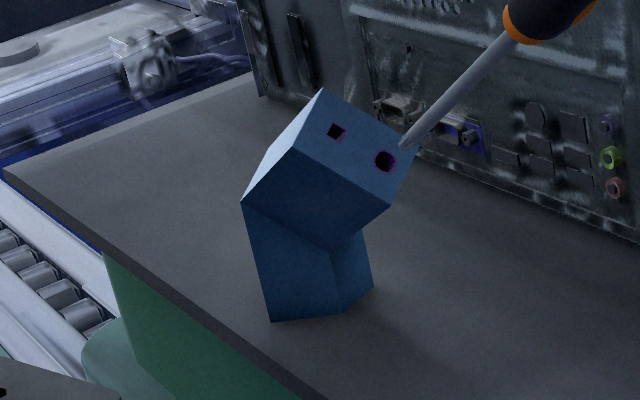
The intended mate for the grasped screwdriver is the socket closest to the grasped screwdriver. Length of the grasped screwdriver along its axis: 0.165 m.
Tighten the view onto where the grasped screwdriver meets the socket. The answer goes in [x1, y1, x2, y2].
[370, 100, 470, 200]
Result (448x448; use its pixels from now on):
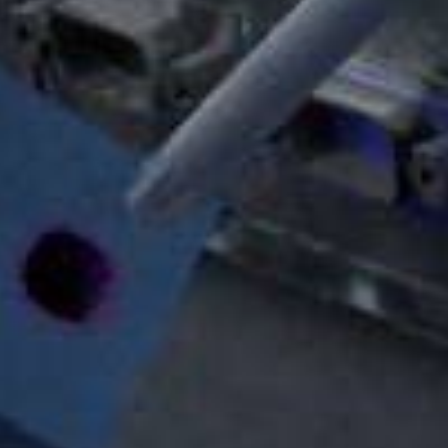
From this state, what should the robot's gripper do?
Move the grasped screwdriver 0.6 mm left. Then slide it straight in.
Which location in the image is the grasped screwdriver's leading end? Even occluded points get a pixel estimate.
[139, 217]
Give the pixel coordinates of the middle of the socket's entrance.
[67, 276]
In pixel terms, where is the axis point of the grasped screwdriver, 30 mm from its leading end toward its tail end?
[320, 33]
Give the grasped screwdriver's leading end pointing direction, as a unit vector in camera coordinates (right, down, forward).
[-0.29, 0.32, 0.90]
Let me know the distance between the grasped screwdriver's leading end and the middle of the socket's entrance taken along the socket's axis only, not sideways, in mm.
10.7 mm
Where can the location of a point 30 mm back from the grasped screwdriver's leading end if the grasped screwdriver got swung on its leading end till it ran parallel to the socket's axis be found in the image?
[334, 51]
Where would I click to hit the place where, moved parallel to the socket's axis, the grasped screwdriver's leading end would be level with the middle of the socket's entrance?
[76, 271]
